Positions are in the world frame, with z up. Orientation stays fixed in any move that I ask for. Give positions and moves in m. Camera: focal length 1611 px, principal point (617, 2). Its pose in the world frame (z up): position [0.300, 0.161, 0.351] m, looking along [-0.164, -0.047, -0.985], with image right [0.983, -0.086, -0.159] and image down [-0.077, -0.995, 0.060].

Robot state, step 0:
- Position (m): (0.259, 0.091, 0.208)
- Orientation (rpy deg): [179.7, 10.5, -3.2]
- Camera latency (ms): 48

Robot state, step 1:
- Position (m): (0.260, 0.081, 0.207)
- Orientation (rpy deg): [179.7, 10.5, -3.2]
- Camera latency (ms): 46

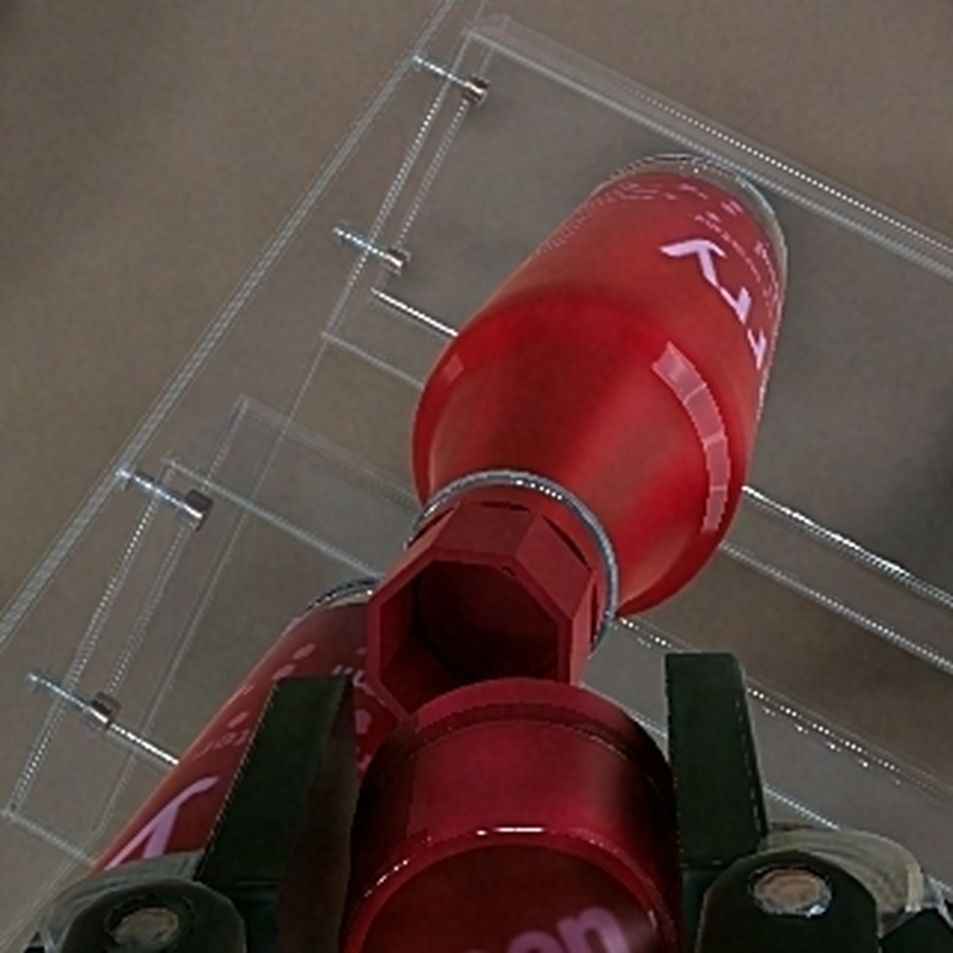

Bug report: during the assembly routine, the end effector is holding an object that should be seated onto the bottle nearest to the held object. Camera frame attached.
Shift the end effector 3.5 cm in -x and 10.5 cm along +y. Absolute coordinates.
(0.225, 0.186, 0.207)
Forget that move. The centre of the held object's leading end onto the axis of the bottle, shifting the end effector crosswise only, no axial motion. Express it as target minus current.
(-0.011, 0.003, 0.000)
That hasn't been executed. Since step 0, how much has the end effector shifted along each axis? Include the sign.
(0.001, -0.010, -0.001)
